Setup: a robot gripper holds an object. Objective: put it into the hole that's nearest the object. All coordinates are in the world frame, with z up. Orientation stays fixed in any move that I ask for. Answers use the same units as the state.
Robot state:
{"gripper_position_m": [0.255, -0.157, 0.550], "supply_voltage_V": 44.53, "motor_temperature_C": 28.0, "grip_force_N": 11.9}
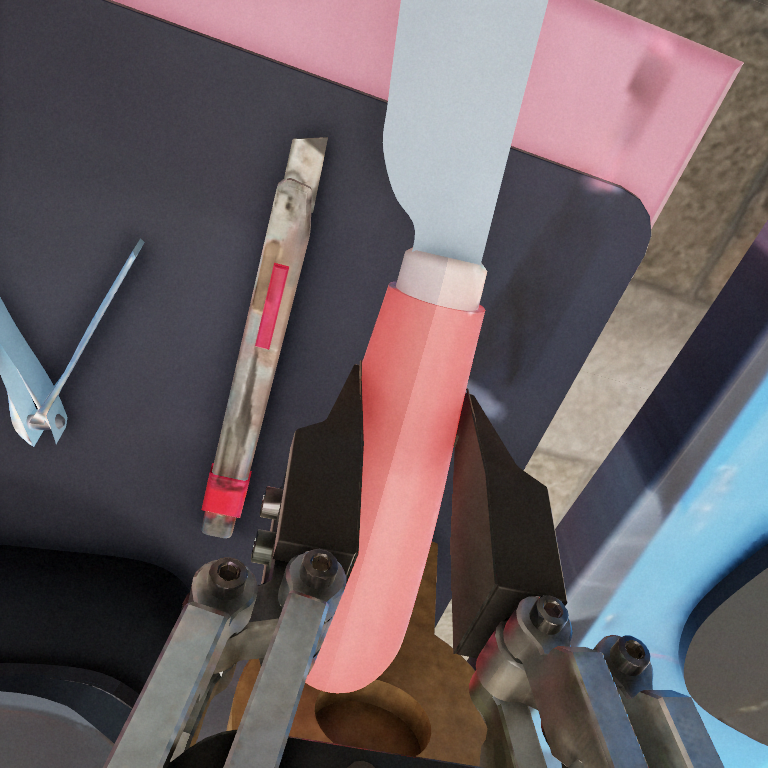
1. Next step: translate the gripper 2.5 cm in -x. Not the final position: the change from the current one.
[-0.025, 0.000, 0.000]
